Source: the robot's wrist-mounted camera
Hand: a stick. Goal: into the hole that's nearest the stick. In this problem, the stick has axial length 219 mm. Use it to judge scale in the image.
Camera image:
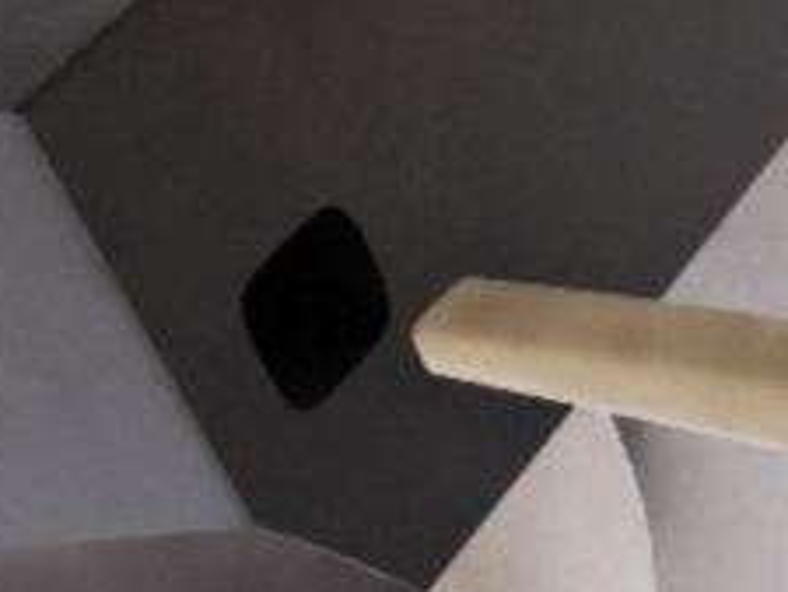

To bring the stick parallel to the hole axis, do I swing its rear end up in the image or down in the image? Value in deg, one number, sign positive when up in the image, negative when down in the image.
2

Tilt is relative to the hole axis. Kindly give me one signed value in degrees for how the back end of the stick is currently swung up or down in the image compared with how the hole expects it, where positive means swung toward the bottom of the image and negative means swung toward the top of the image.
+2°

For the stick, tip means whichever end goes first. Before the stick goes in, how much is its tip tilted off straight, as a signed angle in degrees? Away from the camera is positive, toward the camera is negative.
+6°

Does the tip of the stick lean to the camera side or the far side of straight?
It leans to the far side, by 6°.

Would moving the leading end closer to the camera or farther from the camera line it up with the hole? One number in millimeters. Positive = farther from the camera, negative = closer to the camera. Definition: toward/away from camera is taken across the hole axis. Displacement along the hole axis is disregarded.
6.5

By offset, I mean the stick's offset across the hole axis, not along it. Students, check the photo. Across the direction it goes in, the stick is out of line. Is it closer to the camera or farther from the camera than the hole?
Closer

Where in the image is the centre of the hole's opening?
(318, 308)

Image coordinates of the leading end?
(447, 323)

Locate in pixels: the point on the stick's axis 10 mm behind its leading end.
(578, 346)

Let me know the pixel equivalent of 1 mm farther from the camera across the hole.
12.2

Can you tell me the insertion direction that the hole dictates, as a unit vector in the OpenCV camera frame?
[-0.75, 0.01, 0.66]

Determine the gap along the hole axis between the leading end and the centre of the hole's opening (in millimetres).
16.3

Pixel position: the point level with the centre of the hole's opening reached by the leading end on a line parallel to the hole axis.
(237, 301)

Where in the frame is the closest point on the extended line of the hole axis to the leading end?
(527, 329)

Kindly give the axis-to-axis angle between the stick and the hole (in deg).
6
